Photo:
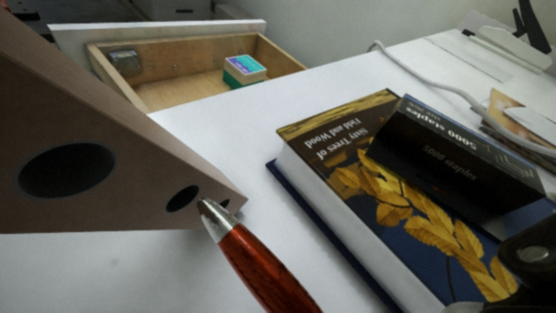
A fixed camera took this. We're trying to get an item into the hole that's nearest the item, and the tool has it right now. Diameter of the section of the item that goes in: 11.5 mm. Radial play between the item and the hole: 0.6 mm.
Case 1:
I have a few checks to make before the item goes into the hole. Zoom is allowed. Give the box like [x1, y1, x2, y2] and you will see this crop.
[140, 120, 320, 300]
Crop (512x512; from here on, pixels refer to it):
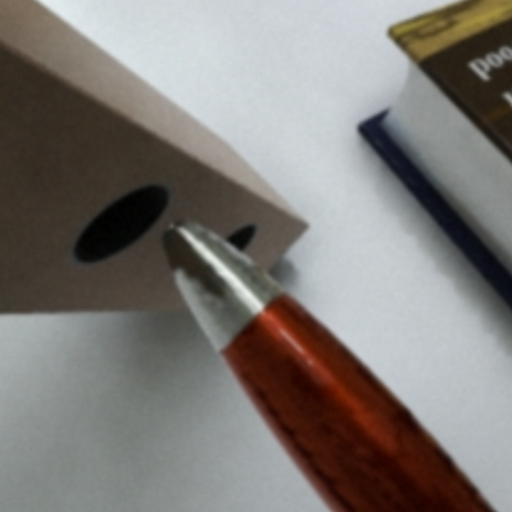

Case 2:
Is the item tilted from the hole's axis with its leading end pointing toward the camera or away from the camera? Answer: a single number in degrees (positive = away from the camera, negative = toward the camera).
-7

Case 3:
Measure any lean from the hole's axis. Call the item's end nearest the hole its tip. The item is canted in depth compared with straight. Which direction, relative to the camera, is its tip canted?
Toward the camera

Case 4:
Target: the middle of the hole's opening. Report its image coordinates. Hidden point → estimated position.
(124, 224)

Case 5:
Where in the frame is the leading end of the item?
(173, 228)

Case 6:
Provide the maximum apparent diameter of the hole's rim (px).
114 px

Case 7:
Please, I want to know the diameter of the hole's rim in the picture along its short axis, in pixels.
44 px

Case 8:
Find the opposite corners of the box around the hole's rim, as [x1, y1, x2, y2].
[74, 185, 168, 262]

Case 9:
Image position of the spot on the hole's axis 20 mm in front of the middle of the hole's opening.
(229, 344)

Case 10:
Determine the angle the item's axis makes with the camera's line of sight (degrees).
75°

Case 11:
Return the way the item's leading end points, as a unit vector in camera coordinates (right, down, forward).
[-0.70, -0.69, 0.17]

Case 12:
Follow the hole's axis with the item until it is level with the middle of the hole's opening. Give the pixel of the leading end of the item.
(148, 200)

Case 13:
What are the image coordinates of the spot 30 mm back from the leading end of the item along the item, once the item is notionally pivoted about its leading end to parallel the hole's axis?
(345, 418)

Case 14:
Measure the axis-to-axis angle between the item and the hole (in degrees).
7°
